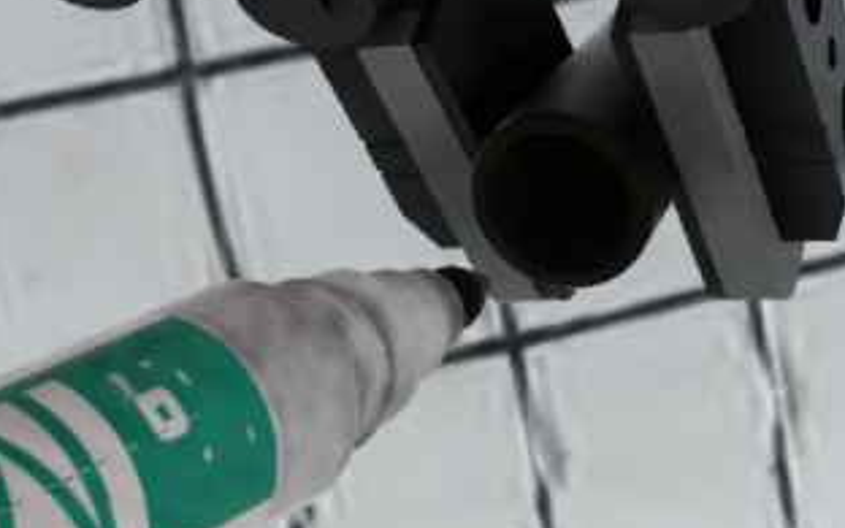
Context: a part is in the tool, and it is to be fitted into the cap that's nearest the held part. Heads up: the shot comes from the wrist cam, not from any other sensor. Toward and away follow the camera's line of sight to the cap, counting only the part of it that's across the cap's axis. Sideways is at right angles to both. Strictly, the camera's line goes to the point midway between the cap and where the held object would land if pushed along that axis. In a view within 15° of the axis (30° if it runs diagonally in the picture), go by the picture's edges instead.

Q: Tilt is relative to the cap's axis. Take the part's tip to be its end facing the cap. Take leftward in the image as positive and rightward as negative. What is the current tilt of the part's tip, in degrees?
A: -14°

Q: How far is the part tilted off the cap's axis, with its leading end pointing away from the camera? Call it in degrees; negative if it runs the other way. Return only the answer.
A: 1

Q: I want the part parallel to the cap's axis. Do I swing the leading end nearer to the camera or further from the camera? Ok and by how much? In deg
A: Nearer, 1 deg

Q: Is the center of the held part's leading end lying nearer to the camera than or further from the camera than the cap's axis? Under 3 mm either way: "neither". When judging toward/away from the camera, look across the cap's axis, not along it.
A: neither

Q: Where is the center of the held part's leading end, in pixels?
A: [483, 282]

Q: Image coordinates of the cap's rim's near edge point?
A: [600, 150]

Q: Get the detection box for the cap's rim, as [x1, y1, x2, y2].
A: [484, 132, 633, 275]

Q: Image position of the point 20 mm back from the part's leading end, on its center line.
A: [331, 358]

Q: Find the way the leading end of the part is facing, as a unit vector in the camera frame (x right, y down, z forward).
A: [0.49, -0.19, 0.85]

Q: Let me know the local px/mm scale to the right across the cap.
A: 12.1

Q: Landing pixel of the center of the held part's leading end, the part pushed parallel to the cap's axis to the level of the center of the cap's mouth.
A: [564, 179]

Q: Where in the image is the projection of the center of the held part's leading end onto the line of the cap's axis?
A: [476, 309]

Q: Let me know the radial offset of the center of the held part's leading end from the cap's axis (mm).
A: 2.4 mm
